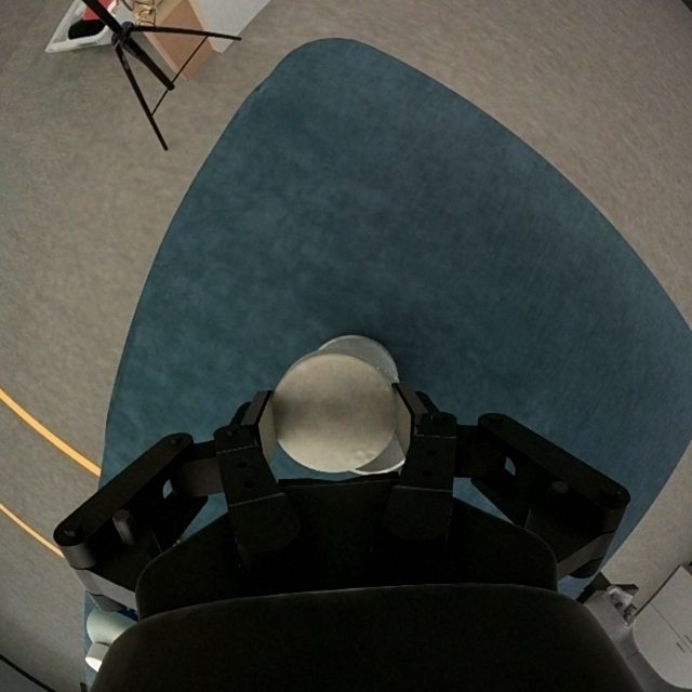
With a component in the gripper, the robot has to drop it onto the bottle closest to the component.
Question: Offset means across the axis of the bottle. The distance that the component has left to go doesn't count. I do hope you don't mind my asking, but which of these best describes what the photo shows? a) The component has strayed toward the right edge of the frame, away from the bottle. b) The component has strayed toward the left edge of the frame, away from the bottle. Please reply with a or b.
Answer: b
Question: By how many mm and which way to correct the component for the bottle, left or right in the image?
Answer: 16 mm right
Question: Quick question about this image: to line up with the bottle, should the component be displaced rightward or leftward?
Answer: It should be displaced rightward.
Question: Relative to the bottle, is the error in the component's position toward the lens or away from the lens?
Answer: Toward the lens
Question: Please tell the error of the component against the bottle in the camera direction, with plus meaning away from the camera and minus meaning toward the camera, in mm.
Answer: -23 mm
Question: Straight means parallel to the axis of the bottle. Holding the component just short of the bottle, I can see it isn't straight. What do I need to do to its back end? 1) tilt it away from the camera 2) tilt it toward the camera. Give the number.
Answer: 1
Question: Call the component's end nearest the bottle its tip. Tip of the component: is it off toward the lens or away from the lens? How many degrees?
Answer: Away from the lens, 4°
